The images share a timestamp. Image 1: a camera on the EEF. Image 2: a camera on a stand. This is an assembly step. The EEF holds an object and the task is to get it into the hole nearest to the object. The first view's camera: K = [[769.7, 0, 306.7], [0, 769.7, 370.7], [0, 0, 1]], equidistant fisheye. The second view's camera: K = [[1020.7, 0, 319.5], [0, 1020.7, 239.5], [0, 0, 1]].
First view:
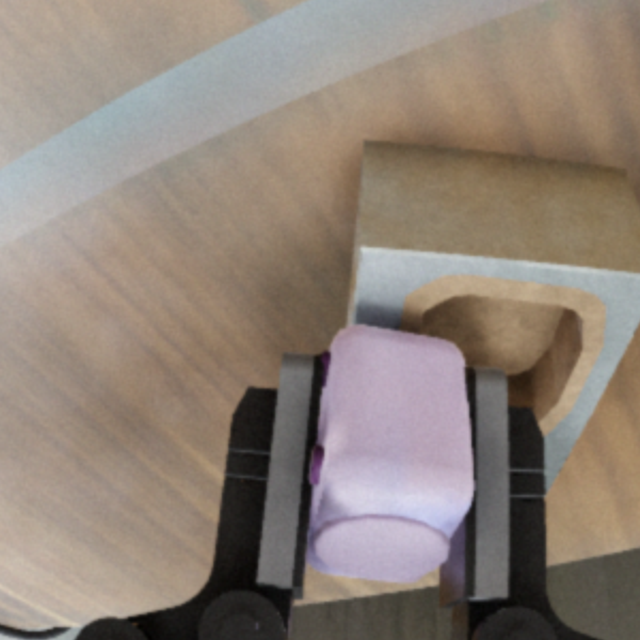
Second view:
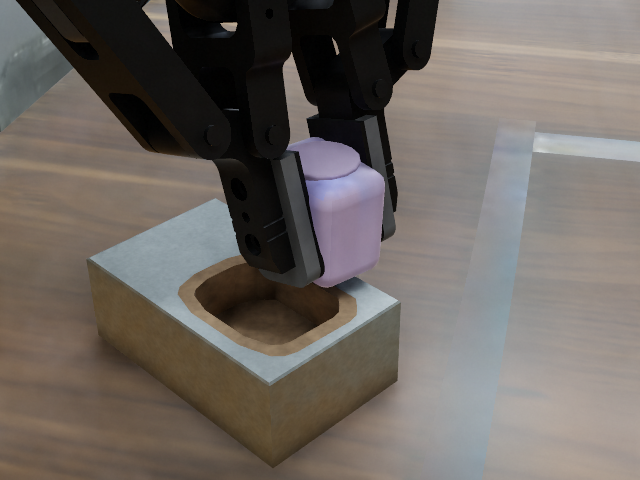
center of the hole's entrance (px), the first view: (492, 371)
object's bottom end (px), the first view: (384, 381)
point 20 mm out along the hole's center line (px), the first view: (500, 464)
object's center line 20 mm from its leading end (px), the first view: (383, 478)
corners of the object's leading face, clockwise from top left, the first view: (342, 315), (461, 332), (418, 435), (317, 422)
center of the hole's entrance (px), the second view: (264, 299)
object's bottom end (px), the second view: (319, 258)
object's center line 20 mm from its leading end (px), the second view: (319, 199)
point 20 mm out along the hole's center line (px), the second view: (262, 240)
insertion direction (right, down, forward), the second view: [0.01, 0.84, 0.55]
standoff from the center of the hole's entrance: 5 mm
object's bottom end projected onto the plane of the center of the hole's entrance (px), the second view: (319, 272)
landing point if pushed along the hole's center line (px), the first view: (384, 358)
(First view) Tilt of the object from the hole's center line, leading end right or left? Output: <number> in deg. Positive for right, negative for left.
-0.5
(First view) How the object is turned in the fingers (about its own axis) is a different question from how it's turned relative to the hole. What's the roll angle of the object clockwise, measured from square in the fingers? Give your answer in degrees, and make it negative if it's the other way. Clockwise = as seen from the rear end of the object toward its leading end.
5.7
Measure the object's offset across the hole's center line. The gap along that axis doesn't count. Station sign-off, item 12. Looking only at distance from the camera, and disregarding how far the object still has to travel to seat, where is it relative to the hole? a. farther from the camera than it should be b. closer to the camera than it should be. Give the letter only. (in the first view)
b
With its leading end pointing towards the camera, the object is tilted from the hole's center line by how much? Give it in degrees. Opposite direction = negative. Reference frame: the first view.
-1.3
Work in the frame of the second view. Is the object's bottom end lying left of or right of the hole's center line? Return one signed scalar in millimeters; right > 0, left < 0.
16
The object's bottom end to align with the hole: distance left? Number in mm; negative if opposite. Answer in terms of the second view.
16
